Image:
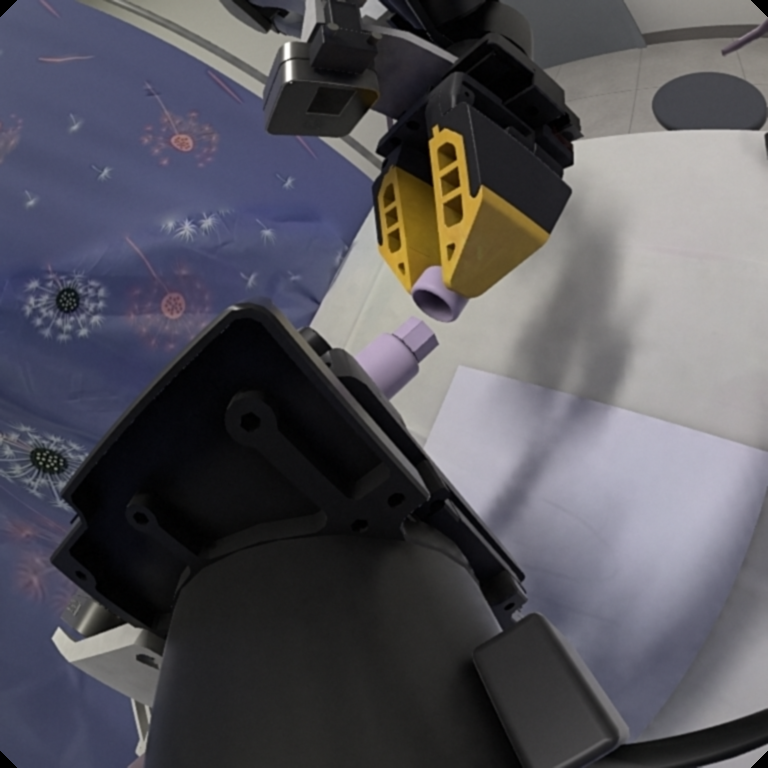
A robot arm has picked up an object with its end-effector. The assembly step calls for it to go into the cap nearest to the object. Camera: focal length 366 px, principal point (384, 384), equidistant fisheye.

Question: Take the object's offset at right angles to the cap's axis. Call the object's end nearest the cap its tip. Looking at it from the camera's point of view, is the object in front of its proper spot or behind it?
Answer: behind

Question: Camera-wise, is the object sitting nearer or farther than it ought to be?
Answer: farther

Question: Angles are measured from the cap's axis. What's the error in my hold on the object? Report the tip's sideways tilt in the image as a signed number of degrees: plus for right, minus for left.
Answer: 12°

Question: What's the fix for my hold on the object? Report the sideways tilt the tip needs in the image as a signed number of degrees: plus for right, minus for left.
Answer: -12°

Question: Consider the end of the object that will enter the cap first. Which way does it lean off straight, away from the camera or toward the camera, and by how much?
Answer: Toward the camera, 4°

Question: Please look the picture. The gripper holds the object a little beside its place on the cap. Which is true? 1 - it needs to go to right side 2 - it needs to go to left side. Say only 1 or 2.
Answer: 2

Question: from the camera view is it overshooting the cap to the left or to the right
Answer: to the right
